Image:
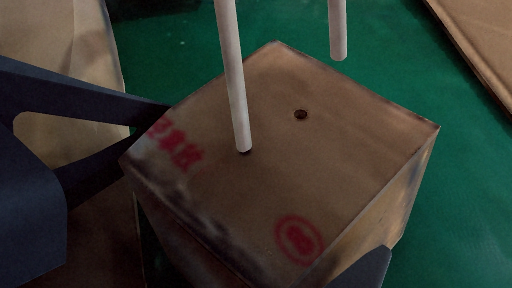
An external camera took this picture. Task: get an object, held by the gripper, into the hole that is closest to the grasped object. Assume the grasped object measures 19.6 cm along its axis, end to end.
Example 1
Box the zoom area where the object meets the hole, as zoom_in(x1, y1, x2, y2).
zoom_in(250, 0, 430, 180)
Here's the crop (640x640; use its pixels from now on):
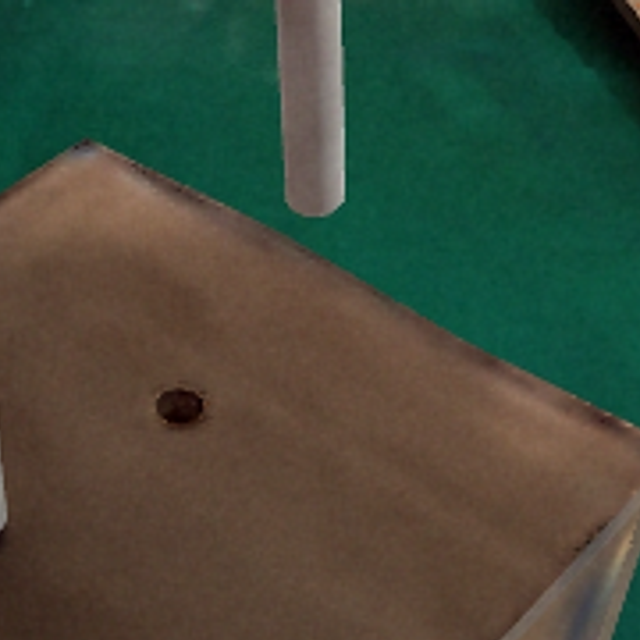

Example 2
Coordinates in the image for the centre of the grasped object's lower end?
(315, 204)

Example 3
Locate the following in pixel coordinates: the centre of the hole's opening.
(179, 406)

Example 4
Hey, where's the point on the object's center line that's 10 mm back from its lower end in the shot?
(311, 99)

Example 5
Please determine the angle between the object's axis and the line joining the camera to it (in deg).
53

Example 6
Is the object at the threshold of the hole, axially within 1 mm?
No

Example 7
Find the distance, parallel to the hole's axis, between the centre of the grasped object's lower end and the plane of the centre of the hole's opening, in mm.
22.3 mm

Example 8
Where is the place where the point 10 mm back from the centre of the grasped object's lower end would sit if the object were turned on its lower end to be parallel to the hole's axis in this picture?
(329, 100)

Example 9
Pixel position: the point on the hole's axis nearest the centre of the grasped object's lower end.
(190, 214)

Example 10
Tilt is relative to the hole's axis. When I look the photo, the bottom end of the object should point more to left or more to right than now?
left

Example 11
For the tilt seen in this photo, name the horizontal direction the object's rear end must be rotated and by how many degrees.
Right, 8°

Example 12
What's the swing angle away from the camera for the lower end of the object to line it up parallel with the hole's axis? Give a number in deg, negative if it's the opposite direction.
1

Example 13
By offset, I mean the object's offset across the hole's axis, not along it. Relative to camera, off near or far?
Far

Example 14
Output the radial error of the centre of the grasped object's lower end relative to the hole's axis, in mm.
10.3
